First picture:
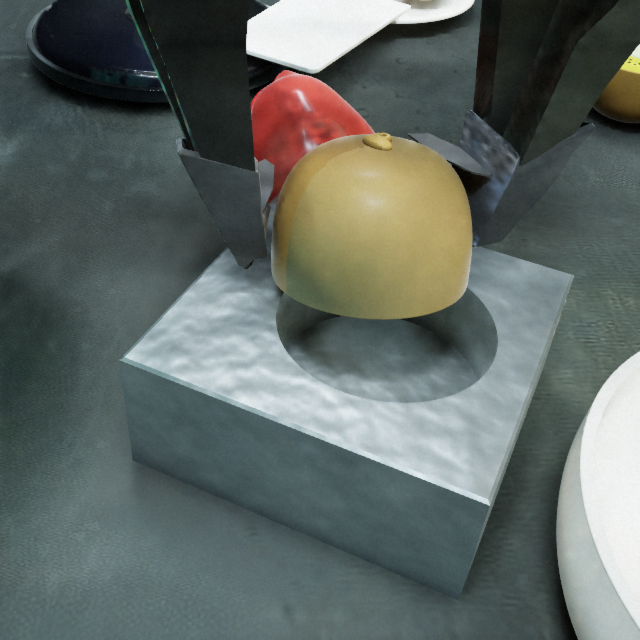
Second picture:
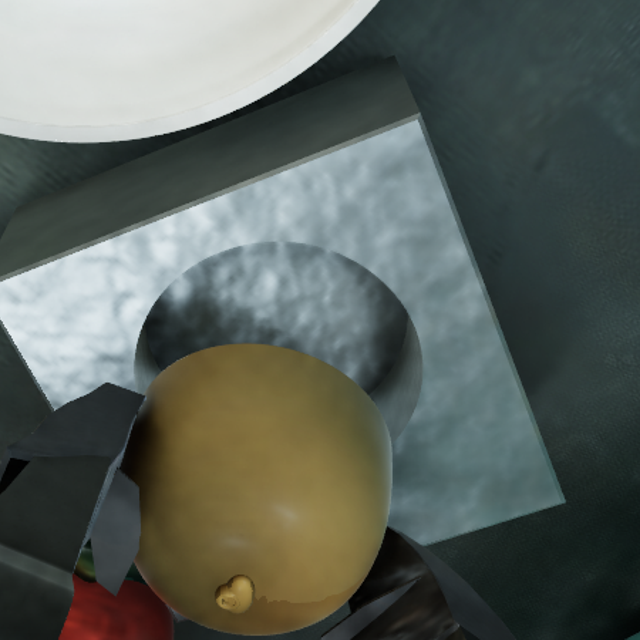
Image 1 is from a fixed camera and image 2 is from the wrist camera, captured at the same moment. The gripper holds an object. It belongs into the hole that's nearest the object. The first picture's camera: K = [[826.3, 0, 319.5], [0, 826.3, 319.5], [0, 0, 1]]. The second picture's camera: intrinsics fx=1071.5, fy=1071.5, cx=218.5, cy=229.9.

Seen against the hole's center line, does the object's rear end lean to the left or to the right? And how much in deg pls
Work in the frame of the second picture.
6° left
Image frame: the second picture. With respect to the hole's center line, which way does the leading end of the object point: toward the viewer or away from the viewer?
toward
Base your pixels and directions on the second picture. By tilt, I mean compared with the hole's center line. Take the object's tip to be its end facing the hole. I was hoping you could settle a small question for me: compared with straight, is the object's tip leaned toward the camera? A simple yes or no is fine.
Yes
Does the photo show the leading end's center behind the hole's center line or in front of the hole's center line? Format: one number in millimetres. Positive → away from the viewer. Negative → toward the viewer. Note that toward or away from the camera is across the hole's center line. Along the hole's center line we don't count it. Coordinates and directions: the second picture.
9.7
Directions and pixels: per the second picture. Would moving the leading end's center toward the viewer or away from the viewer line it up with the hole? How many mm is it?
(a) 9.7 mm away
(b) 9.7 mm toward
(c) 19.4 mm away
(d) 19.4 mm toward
b
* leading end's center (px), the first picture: [369, 274]
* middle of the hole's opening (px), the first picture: [387, 321]
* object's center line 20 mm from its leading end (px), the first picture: [375, 194]
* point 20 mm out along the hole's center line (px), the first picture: [398, 252]
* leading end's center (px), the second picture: [258, 441]
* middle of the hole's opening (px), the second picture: [275, 374]
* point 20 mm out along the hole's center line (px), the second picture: [278, 441]
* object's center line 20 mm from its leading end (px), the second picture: [245, 531]
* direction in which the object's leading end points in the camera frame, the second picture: [0.13, -0.56, 0.82]
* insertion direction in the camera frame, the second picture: [0.03, -0.42, 0.91]
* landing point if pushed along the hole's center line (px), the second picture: [258, 420]
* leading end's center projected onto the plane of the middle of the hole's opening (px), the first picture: [367, 295]
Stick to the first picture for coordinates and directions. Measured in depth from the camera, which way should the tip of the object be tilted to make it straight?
Away from the camera
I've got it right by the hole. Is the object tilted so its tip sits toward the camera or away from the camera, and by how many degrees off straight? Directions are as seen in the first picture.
Tip toward the camera, 11°
